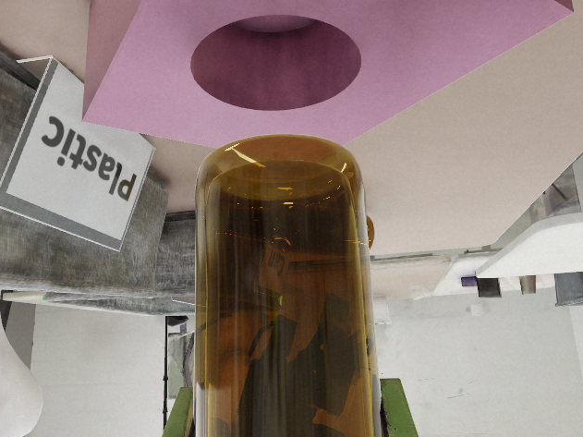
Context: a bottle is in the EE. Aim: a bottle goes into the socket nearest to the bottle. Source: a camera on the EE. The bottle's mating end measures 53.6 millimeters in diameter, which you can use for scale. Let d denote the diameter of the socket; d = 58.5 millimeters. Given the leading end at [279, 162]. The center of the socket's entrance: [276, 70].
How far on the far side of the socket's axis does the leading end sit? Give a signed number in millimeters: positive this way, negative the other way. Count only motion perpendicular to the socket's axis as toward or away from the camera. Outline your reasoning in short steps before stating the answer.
Leading end at [279, 162], socket at [276, 70]
Gap along the axis ≈ 34.9 mm
Pushed straight in, it lands at [274, 66]
Its miss has a component of 4.0 px to the near side
Scale that way ≈ 1.62 px/mm
Offset = 4.0 / 1.62 = 2.5 mm
Final answer: -2.5
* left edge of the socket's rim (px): [191, 73]
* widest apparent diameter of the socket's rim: 171 px
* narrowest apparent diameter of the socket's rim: 96 px
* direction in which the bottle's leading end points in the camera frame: [-0.04, -0.96, 0.26]
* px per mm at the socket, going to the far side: 1.6
